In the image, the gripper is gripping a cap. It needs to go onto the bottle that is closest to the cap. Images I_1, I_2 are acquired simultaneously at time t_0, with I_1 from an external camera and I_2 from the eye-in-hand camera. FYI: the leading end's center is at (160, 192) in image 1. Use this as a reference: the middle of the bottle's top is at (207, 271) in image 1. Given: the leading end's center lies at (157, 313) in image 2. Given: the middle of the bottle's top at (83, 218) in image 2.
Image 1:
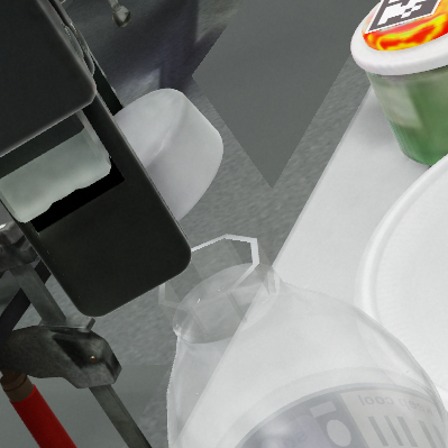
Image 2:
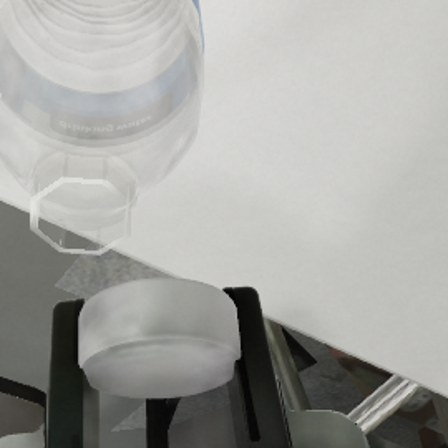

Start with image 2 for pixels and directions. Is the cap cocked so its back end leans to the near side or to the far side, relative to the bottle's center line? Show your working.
If it were straight, the cap would be seen about 51° from end-on
It's seen about 64° from end-on
Its back end leans 64 - 51 = 13° to the far side, so its leading end points to the near side
=> far side
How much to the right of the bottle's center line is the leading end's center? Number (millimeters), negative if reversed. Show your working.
Leading end at (157, 313), bottle at (83, 218)
Gap along the axis ≈ 29.0 mm
Pushed straight on, it lands at (154, 209)
Its miss has a component of 70.8 px right
Scale that way ≈ 4.58 px/mm
Offset = 70.8 / 4.58 = 15.5 mm
=> 15.5
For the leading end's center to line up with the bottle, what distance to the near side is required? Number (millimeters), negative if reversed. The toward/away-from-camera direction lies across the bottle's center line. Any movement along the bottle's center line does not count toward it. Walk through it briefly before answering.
Image 2: leading end at (157, 313), bottle at (83, 218)
Image 1: leading end at (160, 192), bottle at (207, 271)
Let g be the gap along the axis, d the offset away from image 2's camera, and s the offset to the right in image 2
s ≈ 15.4 mm
In image 2 it looks 16.9 mm out along the axis: 0.69 g + 0.73 d - 0.05 s = 16.9
In image 1 it looks -0.1 mm across the axis (right is positive): -0.98 d - 0.2 s = -0.1
Solving: g = 28.8 mm, d = -3.0 mm
=> -3.0
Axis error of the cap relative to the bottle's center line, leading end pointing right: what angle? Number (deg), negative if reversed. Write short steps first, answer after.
Leading end at (157, 313)
10 mm back along its center line: (160, 362)
If it were straight, that would be at (158, 357)
The difference has a component of 2.3 px right
At about 5.54 px/mm, that's 2.3 / 5.54 = 0.4 mm
Its back end leans asin(0.4 / 10) = 2° that way, so its leading end points left
=> -2
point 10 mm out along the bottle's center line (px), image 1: (186, 235)
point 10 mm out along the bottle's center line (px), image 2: (80, 250)
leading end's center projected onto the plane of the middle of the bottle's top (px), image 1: (228, 307)
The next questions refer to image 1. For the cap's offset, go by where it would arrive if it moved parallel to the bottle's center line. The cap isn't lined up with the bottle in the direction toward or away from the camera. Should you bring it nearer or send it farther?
Farther
